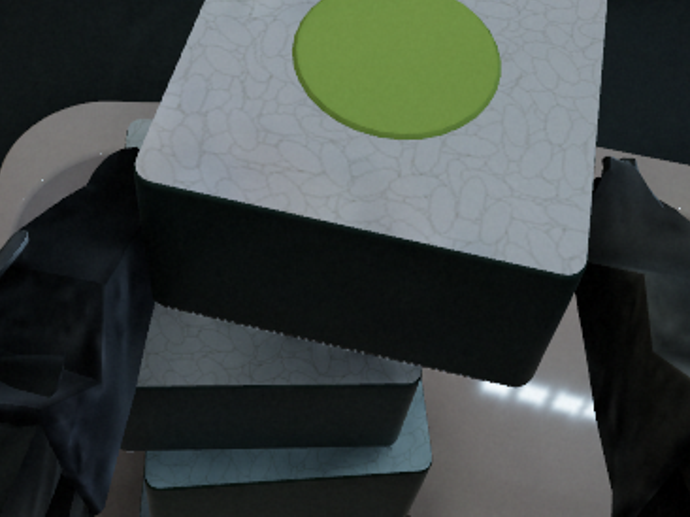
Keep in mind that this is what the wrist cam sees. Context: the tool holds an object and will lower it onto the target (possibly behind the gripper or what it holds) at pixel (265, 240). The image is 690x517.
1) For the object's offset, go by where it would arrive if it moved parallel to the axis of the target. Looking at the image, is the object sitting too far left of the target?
No
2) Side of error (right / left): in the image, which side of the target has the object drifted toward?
Right
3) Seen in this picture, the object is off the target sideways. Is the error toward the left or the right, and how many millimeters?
Toward the right, 11.3 mm
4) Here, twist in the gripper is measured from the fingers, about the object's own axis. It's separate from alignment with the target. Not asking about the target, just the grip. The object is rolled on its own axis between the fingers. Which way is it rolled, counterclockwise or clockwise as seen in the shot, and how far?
Clockwise, 11°
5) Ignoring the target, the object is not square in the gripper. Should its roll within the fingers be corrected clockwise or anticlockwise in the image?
Anticlockwise
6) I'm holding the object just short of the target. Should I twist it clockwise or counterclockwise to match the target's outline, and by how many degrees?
Counterclockwise, 15 degrees.
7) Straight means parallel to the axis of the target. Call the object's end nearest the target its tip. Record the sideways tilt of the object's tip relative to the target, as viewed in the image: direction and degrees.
Right, 2°
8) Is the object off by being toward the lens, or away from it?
Toward the lens, 5.5 mm.
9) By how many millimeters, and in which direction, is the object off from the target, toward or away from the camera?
5.5 mm toward the camera
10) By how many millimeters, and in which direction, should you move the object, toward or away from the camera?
5.5 mm away from the camera
